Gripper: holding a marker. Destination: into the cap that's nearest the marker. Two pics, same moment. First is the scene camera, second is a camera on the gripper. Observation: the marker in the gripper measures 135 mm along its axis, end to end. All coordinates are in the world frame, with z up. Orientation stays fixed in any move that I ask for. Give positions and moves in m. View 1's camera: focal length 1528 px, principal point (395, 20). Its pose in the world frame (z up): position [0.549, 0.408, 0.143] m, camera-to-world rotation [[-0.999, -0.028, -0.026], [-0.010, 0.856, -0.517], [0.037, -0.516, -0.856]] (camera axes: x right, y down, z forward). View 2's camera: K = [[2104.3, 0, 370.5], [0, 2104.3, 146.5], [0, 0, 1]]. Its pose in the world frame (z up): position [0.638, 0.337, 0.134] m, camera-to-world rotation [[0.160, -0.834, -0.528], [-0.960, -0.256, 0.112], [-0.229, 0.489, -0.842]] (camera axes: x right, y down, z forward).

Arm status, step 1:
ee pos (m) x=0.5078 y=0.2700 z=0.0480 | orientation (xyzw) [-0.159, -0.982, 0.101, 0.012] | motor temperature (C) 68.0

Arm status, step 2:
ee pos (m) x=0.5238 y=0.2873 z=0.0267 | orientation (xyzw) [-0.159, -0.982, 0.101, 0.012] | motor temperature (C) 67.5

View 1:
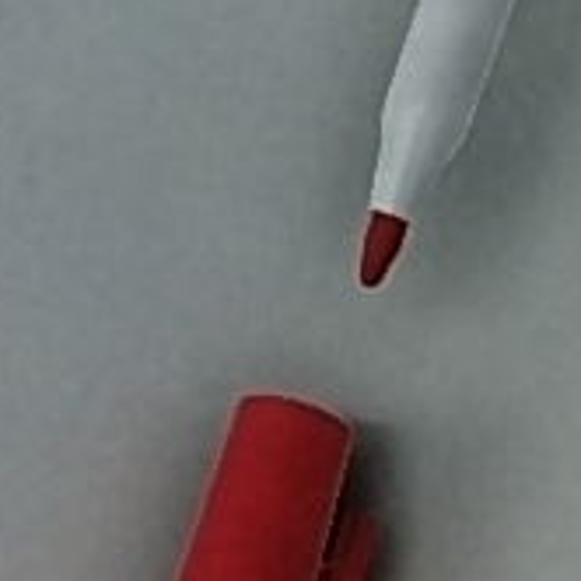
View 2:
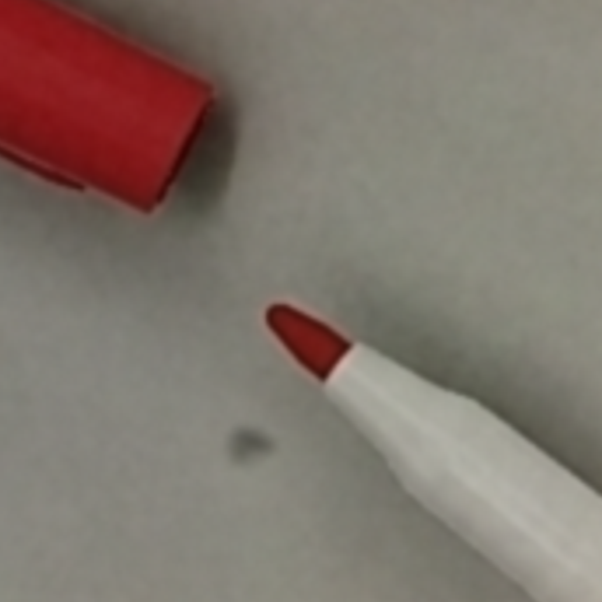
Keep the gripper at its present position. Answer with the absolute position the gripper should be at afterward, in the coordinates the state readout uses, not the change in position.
x=0.5238 y=0.2873 z=0.0267
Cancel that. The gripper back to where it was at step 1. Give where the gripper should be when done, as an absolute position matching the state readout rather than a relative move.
x=0.5078 y=0.2700 z=0.0480
